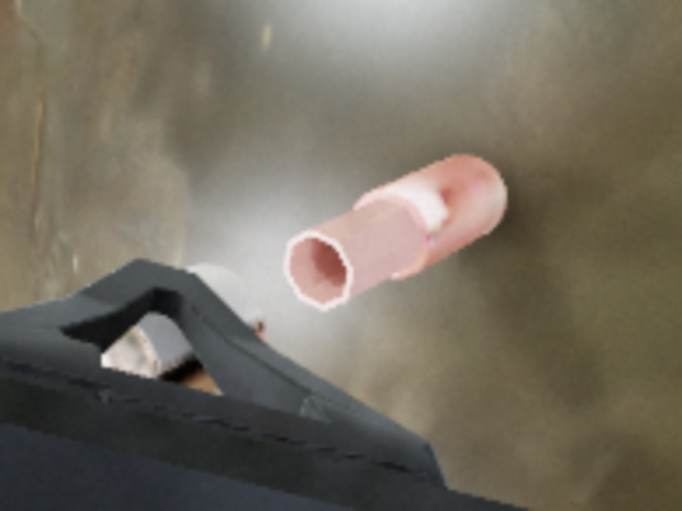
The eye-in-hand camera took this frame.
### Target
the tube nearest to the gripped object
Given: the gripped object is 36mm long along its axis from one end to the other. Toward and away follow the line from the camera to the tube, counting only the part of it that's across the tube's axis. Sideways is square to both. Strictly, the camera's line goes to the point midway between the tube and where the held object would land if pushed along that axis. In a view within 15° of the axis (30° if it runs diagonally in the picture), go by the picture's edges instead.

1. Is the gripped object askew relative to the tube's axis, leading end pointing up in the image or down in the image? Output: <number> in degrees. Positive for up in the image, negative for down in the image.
-1
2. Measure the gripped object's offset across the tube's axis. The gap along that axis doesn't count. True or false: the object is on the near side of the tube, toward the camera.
False
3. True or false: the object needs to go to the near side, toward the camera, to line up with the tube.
True
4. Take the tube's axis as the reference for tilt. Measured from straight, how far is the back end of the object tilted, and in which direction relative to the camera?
7°, toward the camera
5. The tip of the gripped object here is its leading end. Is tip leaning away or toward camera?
away
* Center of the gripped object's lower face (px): (216,320)
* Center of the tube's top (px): (316,270)
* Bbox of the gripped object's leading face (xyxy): [170, 263, 266, 376]
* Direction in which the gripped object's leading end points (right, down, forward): [0.65, -0.22, 0.73]
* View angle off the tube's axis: 40°
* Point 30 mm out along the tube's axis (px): (238,309)
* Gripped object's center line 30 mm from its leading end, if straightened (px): (118,369)
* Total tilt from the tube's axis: 7°
